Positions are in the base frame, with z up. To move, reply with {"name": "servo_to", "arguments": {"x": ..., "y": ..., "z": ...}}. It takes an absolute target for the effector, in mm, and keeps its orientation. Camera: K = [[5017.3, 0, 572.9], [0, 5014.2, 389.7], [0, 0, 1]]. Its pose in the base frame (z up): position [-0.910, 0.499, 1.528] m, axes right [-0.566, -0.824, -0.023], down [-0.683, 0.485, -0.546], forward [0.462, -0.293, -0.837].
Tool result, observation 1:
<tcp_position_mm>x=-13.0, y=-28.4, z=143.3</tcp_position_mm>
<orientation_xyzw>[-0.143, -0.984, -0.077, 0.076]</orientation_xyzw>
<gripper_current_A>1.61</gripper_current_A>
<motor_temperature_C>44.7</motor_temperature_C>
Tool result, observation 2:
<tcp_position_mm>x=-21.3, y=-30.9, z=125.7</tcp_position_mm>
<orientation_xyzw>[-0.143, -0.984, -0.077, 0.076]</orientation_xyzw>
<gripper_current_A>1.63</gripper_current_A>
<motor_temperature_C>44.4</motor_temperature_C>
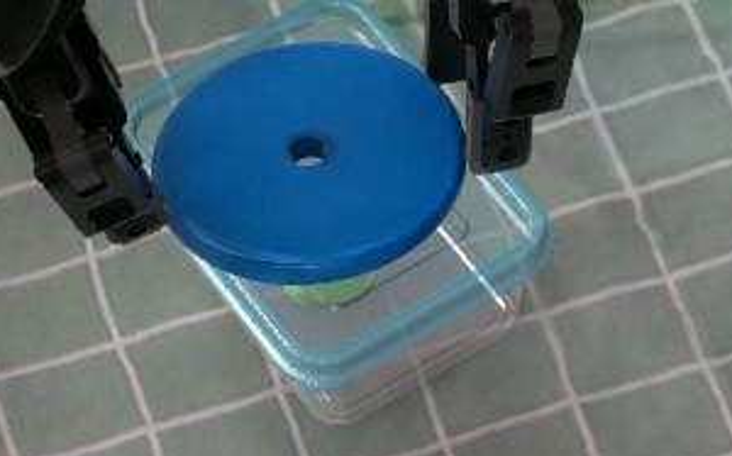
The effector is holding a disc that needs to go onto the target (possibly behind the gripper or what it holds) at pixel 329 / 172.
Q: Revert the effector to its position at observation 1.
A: {"name": "servo_to", "arguments": {"x": -13.0, "y": -28.4, "z": 143.3}}

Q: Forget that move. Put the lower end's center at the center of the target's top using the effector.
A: {"name": "servo_to", "arguments": {"x": -19.9, "y": -38.9, "z": 117.3}}
